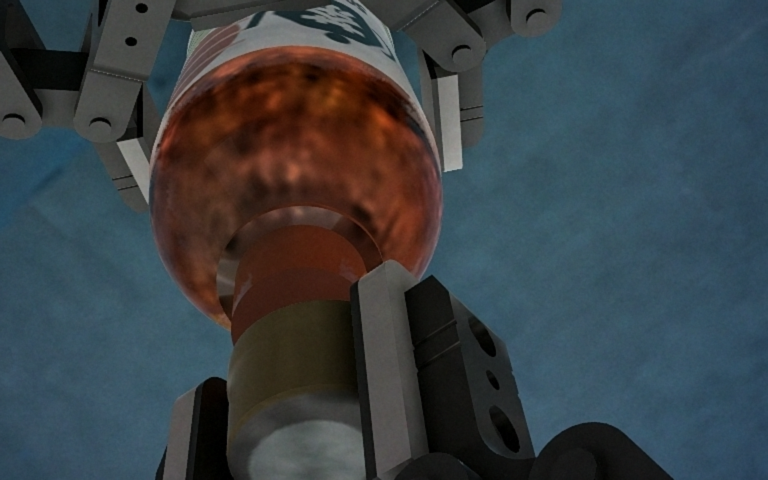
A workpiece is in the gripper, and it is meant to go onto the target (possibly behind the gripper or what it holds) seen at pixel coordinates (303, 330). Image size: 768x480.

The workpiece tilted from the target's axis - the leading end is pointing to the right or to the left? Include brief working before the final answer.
Leading end at (326, 370)
10 mm back along its center line: (327, 419)
If it were straight, that would be at (329, 408)
The difference has a component of 2.2 px to the left
At about 6.7 px/mm, that's 2.2 / 6.7 = 0.3 mm
Its back end leans asin(0.3 / 10) = 2° that way, so its leading end points to the right
Answer: right
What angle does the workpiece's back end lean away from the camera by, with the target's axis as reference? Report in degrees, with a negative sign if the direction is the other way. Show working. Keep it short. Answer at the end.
Leading end at (326, 370)
10 mm back along its center line: (327, 419)
If it were straight, that would be at (329, 408)
The difference has a component of 11.2 px further from the camera
At about 5.42 px/mm, that's 11.2 / 5.42 = 2.1 mm
Its back end leans asin(2.1 / 10) = 12° that way, so its leading end points nearer to the camera
Answer: 12
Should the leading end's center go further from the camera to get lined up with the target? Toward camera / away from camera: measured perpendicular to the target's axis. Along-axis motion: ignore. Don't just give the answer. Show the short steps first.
Leading end at (326, 370), target at (303, 330)
Gap along the axis ≈ 15.1 mm
Pushed straight on, it lands at (322, 321)
Its miss has a component of 8.3 px nearer to the camera
Scale that way ≈ 4.92 px/mm
Offset = 8.3 / 4.92 = 1.7 mm
Answer: yes
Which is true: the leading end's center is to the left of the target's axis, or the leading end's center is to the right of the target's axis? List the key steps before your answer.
Leading end at (326, 370), target at (303, 330)
Gap along the axis ≈ 15.1 mm
Pushed straight on, it lands at (322, 321)
Its miss has a component of 19.3 px to the right
Scale that way ≈ 5.78 px/mm
Offset = 19.3 / 5.78 = 3.3 mm
Answer: right
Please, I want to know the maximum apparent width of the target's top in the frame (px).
144
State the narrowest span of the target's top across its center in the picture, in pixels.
122
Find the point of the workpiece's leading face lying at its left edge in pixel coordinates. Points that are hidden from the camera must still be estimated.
(228, 375)
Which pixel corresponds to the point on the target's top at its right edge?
(375, 325)
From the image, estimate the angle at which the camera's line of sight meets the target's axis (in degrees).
32
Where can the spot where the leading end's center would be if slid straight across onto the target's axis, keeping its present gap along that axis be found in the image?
(305, 381)
